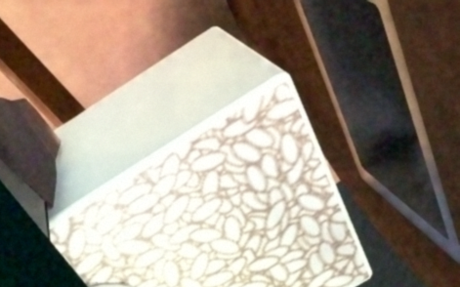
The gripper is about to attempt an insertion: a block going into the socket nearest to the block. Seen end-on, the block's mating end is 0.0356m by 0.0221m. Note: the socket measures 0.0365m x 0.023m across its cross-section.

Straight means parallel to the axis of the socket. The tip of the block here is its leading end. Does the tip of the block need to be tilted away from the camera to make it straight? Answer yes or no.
no
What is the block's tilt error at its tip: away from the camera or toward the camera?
The tip is off by 2° away from the camera.
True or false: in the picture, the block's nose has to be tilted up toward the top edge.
False
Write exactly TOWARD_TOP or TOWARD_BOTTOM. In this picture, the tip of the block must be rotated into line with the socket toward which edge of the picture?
TOWARD_BOTTOM
